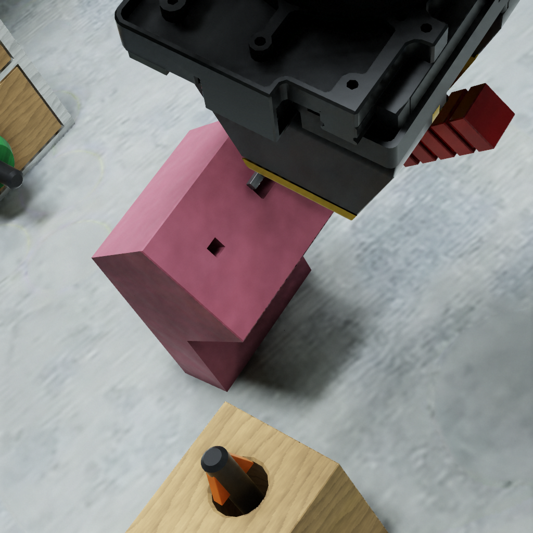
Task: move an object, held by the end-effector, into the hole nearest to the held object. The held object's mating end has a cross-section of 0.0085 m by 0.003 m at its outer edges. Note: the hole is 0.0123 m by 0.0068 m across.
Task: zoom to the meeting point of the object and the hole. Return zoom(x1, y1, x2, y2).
zoom(210, 120, 310, 220)
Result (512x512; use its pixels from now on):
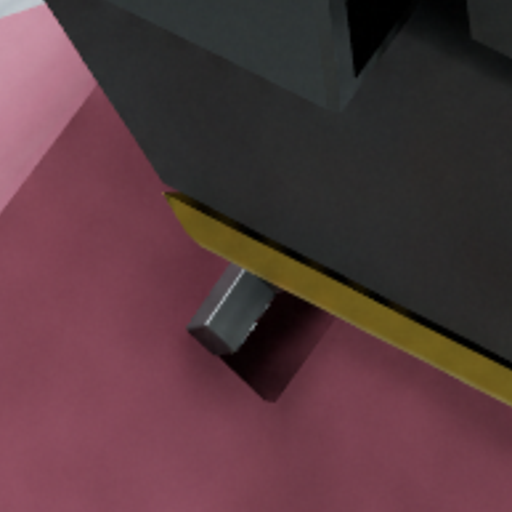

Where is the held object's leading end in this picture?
[232, 294]

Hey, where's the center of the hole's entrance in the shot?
[286, 302]

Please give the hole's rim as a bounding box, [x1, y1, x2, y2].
[199, 197, 373, 407]

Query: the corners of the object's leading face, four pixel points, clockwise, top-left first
[251, 230], [283, 260], [214, 359], [182, 329]

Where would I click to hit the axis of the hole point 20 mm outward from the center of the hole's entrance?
[438, 269]

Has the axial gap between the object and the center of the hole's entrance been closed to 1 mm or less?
Yes

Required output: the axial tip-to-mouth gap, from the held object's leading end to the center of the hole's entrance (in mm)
0.4 mm

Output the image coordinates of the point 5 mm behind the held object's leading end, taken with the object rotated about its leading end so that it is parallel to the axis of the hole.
[269, 286]

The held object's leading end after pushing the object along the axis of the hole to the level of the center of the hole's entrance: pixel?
[229, 295]

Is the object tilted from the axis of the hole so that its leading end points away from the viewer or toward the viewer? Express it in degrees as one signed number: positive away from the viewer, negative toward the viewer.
0

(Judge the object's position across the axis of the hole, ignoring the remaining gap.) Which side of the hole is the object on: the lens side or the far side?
the lens side

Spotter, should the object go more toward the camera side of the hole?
No
